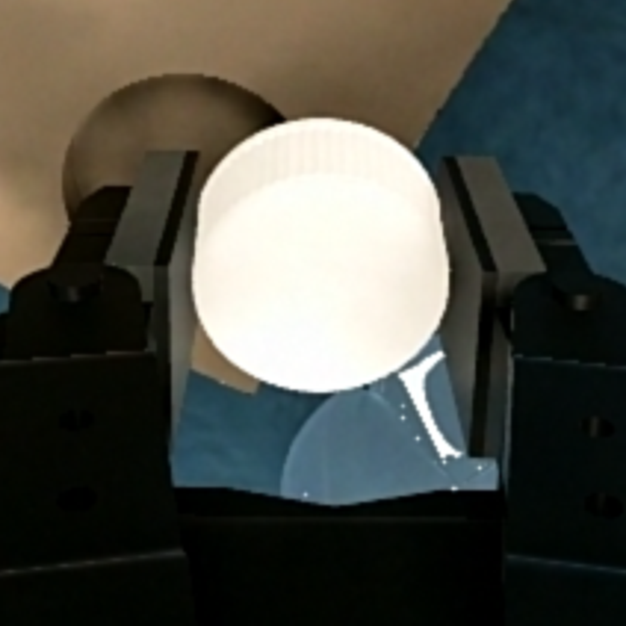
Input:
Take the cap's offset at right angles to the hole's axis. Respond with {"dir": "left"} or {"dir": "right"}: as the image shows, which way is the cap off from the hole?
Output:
{"dir": "right"}
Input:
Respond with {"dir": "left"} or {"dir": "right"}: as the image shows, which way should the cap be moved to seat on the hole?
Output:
{"dir": "left"}
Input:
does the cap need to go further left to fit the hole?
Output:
yes
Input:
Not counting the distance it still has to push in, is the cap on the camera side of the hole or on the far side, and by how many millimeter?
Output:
On the far side, 1 mm.
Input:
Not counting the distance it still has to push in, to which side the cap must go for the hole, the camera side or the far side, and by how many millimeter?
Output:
To the camera side, 1 mm.
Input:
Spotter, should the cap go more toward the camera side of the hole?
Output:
Yes
